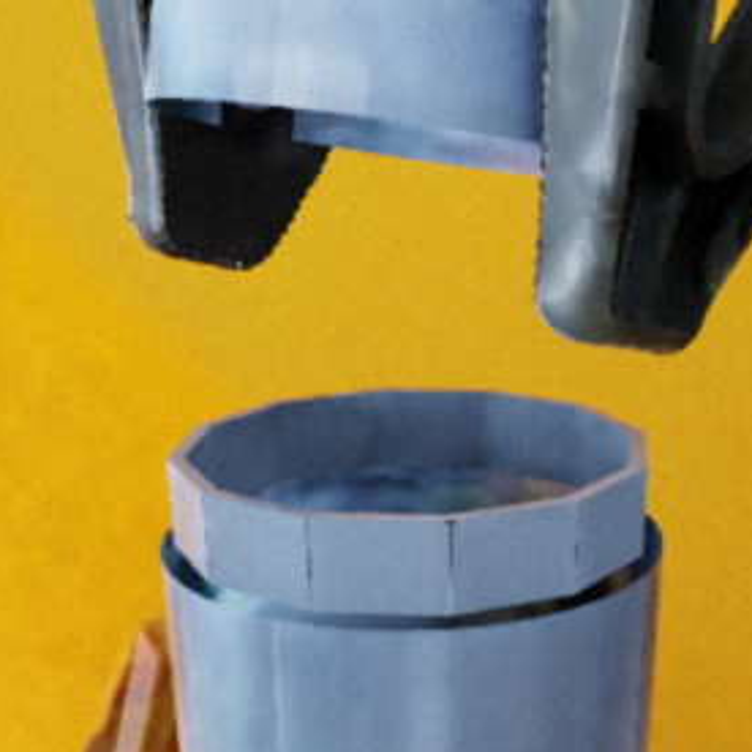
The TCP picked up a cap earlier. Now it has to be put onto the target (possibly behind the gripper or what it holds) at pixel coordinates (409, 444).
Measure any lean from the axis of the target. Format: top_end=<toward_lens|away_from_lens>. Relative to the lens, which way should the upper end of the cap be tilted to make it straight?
top_end=toward_lens
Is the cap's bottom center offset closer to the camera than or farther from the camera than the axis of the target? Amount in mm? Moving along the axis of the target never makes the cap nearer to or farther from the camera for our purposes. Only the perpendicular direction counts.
3.7 mm farther
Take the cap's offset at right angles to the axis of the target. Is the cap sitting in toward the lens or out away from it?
out
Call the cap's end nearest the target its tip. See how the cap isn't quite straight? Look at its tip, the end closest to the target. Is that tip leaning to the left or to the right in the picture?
Left
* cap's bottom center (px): x=421, y=147
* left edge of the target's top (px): x=171, y=448
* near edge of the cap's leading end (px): x=430, y=126
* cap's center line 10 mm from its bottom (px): x=439, y=13
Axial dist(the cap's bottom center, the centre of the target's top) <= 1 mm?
no
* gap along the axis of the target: 23.8 mm
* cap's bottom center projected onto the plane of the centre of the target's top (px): x=423, y=433
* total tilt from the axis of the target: 13 degrees
